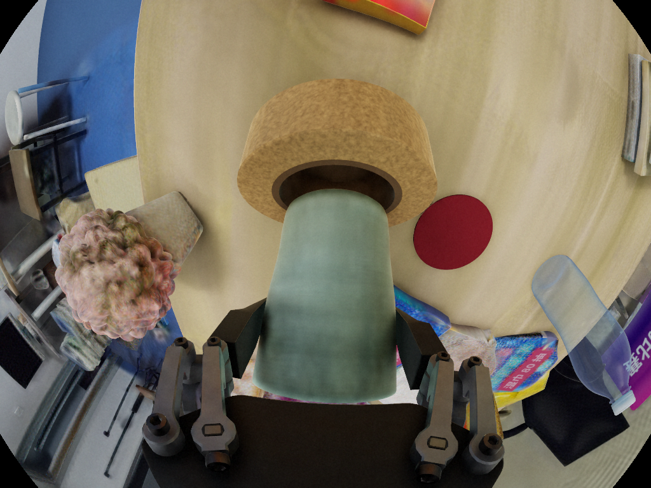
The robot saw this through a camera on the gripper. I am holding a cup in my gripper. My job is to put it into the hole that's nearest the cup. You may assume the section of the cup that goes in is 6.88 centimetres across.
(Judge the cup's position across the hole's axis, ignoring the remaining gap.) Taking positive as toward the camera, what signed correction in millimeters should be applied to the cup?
+17 mm
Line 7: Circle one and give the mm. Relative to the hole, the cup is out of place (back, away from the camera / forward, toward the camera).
Back, away from the camera, 17 mm
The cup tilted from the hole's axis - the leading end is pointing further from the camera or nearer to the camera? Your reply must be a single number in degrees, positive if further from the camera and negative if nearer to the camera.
4.0
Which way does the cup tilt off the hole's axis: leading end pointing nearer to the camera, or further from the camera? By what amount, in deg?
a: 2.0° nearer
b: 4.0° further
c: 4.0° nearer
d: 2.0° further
b
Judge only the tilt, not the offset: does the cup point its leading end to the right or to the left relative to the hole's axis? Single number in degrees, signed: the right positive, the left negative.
1.0
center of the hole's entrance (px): (336, 198)
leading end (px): (336, 213)
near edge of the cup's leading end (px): (337, 186)
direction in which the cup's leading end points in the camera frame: [0.07, -0.92, 0.38]
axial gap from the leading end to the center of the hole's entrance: 3 mm
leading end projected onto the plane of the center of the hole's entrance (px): (336, 210)
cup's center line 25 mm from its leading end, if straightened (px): (335, 249)
